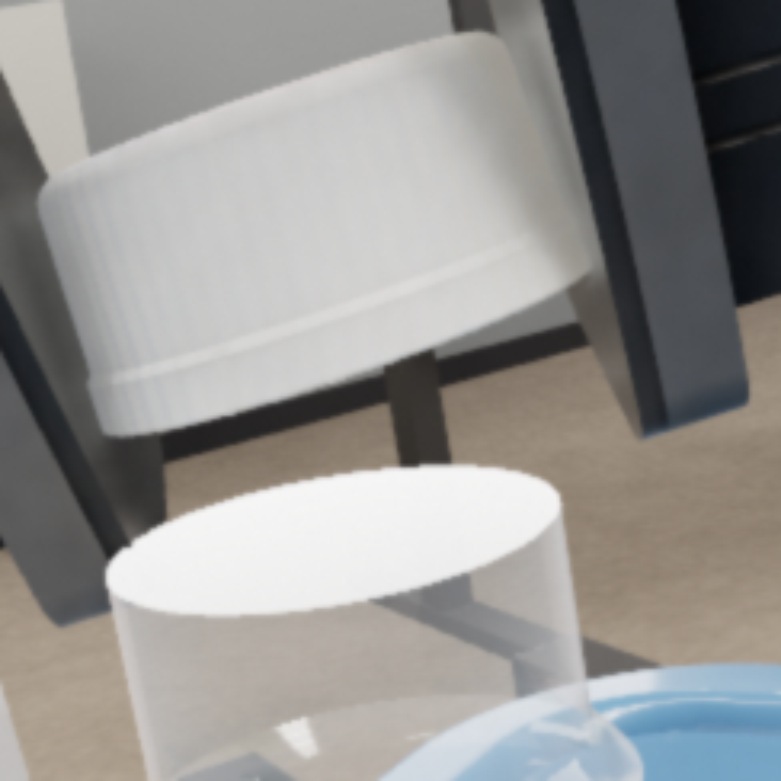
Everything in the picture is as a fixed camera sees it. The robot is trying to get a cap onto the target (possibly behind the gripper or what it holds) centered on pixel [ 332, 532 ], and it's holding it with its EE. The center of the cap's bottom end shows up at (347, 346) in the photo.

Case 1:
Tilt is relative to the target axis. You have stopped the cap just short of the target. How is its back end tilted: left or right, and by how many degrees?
Left, 9°
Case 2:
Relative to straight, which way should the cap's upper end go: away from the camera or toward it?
Its upper end should go toward the camera.
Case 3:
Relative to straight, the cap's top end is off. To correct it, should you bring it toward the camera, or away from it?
toward
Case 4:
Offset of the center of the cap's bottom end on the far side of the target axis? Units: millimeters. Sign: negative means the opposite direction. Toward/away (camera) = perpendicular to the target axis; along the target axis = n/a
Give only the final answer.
+10
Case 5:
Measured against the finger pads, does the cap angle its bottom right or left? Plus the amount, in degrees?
0 degrees
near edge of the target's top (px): (340, 605)
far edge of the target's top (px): (325, 476)
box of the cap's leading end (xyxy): [103, 262, 593, 438]
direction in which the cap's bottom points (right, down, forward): [0.32, 0.94, 0.10]
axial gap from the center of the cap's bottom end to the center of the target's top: 8 mm
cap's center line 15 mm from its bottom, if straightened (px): (304, 94)
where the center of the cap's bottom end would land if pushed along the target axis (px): (369, 478)
